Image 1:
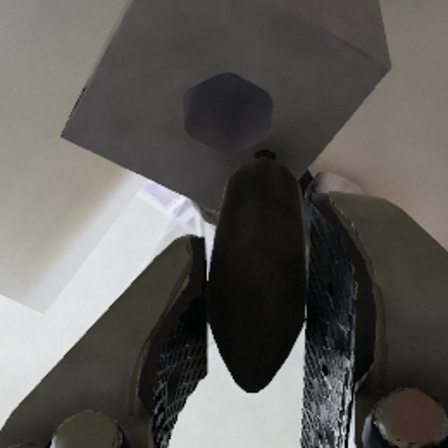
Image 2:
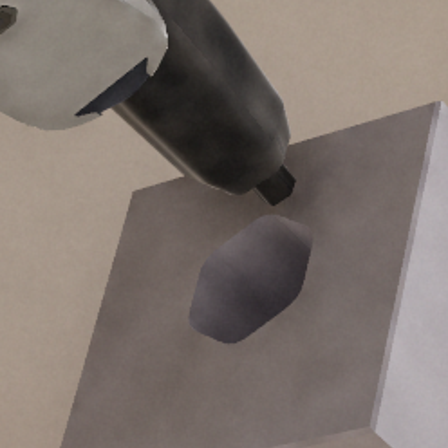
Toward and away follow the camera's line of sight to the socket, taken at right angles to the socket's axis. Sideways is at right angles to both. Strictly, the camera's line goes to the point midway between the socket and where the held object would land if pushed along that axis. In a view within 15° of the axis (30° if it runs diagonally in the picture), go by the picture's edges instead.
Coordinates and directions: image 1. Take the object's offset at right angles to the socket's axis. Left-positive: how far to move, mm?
9 mm
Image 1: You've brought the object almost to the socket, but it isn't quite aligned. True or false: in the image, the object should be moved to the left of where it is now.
True
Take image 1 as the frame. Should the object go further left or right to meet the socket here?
left
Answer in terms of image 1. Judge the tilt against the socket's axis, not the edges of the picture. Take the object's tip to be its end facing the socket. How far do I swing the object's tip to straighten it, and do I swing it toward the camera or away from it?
3.8°, away from the camera
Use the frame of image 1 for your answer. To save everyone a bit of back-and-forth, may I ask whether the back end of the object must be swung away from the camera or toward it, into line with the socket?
Toward
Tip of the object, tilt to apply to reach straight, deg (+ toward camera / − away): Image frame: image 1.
-3.8°
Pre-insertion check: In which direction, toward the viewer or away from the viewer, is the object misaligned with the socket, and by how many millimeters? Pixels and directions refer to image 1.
Away from the viewer, 9 mm
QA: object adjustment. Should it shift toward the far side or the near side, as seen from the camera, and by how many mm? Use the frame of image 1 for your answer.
Near side, 9 mm
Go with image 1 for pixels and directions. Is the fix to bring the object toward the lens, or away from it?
Toward the lens, 9 mm.
